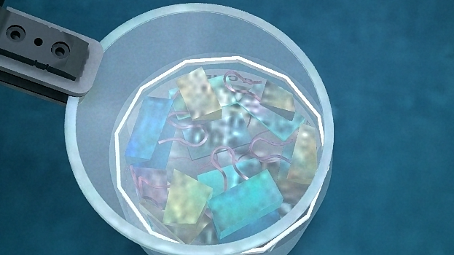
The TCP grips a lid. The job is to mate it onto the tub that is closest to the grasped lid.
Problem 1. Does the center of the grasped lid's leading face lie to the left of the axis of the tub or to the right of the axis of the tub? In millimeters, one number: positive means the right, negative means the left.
-9
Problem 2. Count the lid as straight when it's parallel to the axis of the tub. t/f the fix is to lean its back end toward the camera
false
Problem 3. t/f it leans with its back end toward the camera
true
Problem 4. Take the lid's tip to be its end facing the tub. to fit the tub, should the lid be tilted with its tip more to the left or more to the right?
right
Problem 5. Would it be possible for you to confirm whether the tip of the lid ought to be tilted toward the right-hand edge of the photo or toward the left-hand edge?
It ought to be tilted toward the right-hand edge.
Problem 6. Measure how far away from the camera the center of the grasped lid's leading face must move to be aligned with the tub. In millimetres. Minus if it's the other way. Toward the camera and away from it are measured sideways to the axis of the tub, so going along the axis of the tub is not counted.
+5
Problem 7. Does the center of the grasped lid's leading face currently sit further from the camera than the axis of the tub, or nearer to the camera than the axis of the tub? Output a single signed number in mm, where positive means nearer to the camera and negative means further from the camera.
+5
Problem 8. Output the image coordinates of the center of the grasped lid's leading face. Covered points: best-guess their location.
(202, 125)
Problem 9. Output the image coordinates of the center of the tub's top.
(221, 151)
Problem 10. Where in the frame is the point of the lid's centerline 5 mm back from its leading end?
(203, 121)
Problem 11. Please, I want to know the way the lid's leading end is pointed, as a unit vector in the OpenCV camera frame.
[-0.18, 0.37, 0.91]
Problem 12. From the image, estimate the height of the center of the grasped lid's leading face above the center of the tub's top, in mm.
39 mm
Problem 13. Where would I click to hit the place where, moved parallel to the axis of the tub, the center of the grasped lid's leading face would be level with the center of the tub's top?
(201, 160)
